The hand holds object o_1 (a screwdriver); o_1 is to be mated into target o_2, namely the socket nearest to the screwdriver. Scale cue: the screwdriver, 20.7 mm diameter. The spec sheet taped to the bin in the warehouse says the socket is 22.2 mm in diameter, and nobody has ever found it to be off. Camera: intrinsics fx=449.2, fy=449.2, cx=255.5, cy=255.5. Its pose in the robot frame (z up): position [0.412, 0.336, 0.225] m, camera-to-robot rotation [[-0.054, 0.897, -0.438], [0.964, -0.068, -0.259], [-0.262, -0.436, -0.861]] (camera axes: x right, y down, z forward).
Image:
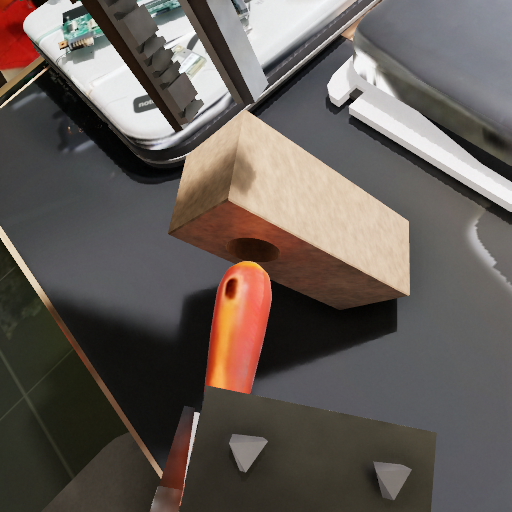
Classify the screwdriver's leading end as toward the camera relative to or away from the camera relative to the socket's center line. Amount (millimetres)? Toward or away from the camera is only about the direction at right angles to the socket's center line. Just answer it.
4.2 mm toward

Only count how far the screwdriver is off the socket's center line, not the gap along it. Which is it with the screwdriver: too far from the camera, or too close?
Too close to the camera, 4.2 mm.

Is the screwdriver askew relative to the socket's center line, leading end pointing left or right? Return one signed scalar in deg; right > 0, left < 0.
1

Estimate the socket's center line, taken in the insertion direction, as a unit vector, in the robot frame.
[-1.00, 0.08, 0.00]

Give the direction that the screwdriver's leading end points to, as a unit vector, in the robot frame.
[-0.99, 0.11, 0.00]

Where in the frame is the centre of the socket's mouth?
(252, 250)

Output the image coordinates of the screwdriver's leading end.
(249, 265)

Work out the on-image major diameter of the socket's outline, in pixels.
55

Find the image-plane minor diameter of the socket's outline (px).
23

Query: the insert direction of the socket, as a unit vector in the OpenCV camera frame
[0.13, -0.90, 0.42]

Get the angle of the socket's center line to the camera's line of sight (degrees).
65

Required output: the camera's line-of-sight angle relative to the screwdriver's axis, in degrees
67

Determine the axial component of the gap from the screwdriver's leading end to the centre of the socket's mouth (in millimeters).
8.3

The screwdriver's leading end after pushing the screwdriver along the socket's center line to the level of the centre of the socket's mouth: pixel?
(252, 246)
